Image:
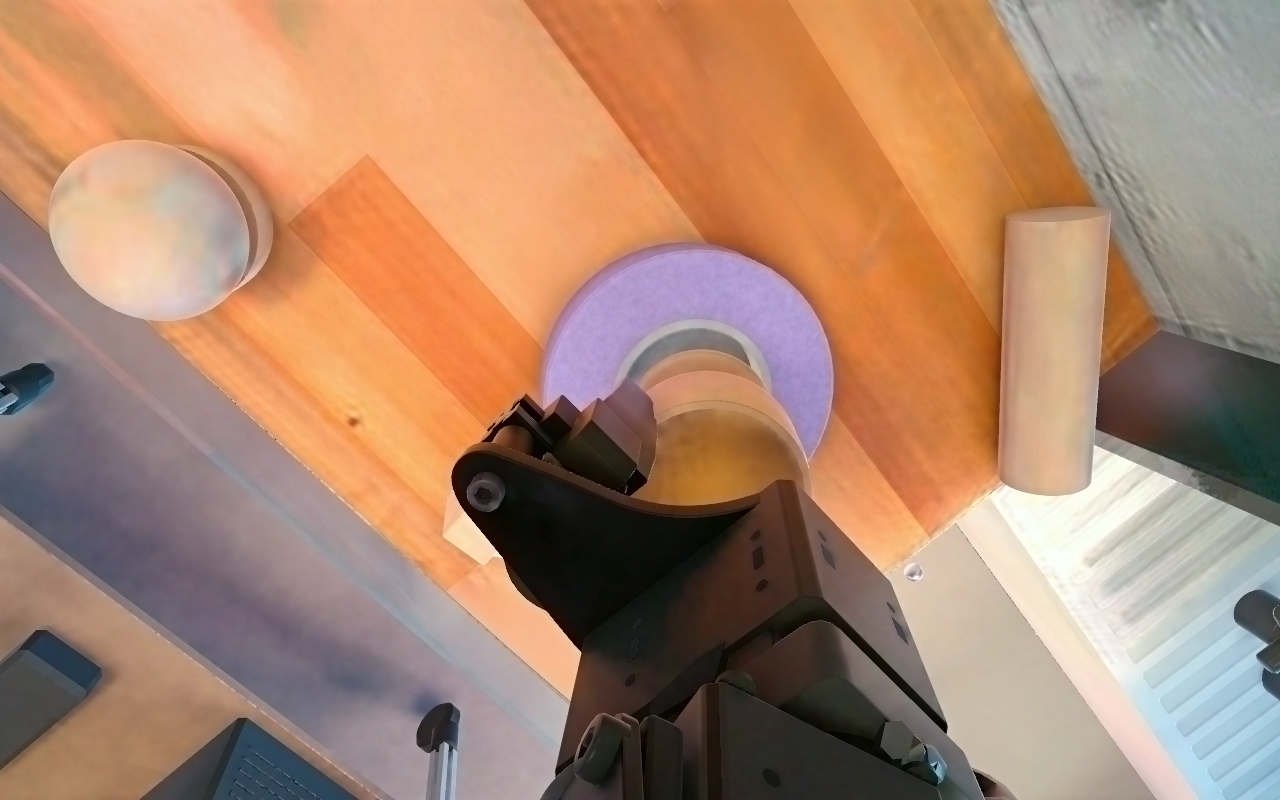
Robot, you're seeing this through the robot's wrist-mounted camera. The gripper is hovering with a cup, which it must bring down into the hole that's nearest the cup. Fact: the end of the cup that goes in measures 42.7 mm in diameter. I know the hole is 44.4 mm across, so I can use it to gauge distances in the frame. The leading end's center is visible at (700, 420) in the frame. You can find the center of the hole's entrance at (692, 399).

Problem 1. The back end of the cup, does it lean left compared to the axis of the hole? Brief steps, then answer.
Leading end at (700, 420)
50 mm back along its center line: (708, 488)
If it were straight, that would be at (751, 491)
The difference has a component of 41.7 px left
At about 4.16 px/mm, that's 41.7 / 4.16 = 10.0 mm
Its back end leans asin(10.0 / 50) = 12° that way, so its leading end points right
=> yes
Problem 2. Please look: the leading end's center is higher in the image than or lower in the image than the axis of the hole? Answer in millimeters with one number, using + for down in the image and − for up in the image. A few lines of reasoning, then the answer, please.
Leading end at (700, 420), hole at (692, 399)
Gap along the axis ≈ 10.6 mm
Pushed straight in, it lands at (692, 408)
Its miss has a component of 9.0 px down in the image
Scale that way ≈ 3.13 px/mm
Offset = 9.0 / 3.13 = 2.9 mm
=> 2.9
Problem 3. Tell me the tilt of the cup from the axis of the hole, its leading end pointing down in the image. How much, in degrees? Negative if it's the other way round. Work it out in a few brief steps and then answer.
Leading end at (700, 420)
50 mm back along its center line: (708, 488)
If it were straight, that would be at (751, 491)
The difference has a component of 4.3 px up in the image
At about 3.93 px/mm, that's 4.3 / 3.93 = 1.1 mm
Its back end leans asin(1.1 / 50) = 1° that way, so its leading end points down in the image
=> 1
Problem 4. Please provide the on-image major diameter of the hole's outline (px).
147 px
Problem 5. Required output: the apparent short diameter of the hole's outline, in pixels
135 px
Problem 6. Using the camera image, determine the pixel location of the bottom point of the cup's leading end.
(698, 488)
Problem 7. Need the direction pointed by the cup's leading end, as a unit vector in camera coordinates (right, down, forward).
[0.03, -0.29, 0.96]
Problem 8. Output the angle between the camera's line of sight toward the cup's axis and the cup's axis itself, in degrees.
19°
